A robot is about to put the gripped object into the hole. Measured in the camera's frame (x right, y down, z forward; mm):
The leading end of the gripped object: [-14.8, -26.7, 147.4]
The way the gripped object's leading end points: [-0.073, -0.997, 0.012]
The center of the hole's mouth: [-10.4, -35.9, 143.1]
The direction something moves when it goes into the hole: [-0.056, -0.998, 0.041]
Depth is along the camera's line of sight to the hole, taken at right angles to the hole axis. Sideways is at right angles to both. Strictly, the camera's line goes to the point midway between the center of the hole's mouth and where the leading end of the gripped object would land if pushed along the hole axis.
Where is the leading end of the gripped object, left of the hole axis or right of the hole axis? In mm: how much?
4.5 mm left
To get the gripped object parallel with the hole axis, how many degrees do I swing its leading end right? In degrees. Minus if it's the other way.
1
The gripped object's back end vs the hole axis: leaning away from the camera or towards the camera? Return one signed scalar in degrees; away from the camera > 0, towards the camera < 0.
2
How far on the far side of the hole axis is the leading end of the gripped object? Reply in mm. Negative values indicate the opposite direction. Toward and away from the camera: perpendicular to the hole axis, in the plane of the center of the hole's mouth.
5.0
